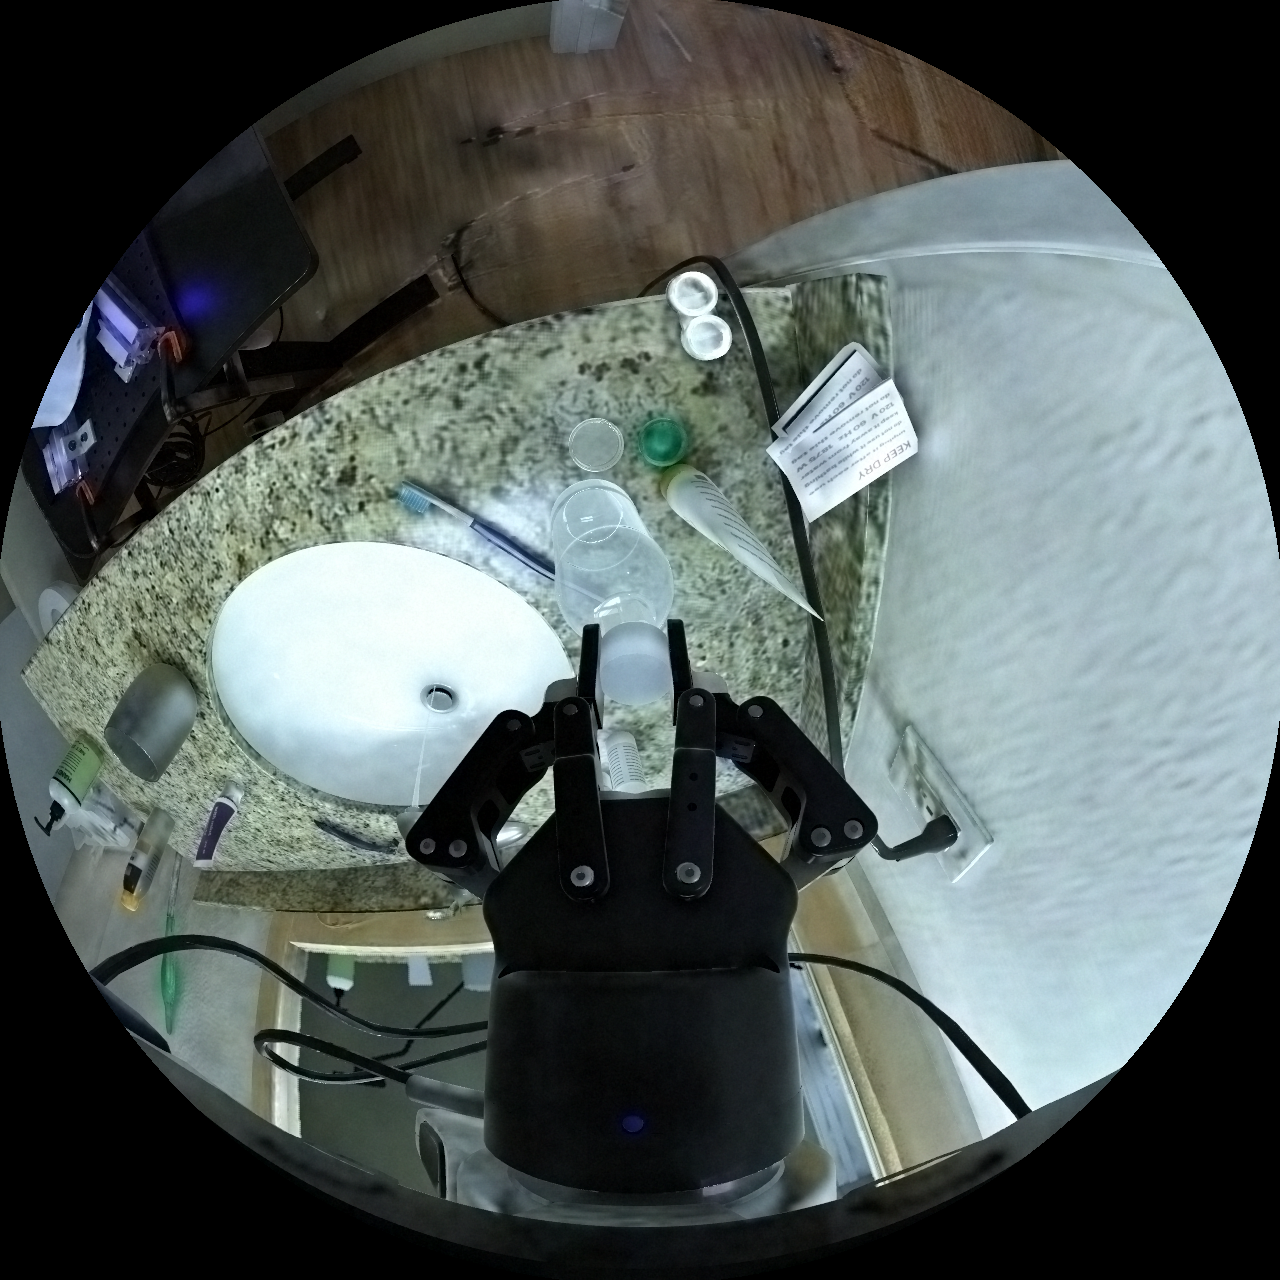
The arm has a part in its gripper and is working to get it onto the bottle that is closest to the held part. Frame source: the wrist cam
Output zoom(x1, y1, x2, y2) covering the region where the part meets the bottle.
zoom(600, 600, 700, 700)
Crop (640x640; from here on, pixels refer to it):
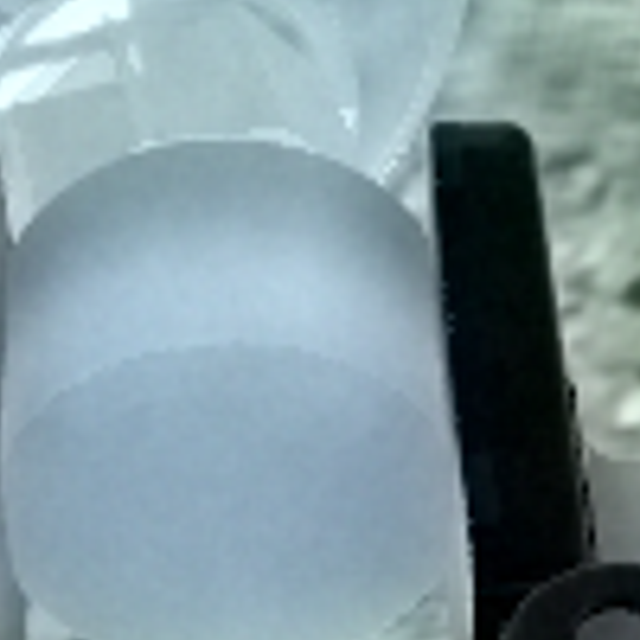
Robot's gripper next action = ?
Swing the part's tail end 10° right, pivoting on its leading end. Then push it straight on.
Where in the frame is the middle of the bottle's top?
[211, 278]
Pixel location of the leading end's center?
[222, 316]
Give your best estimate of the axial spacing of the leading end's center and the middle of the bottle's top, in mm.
4 mm
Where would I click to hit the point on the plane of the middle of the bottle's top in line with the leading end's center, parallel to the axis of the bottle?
[210, 278]
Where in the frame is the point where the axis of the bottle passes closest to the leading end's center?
[222, 317]
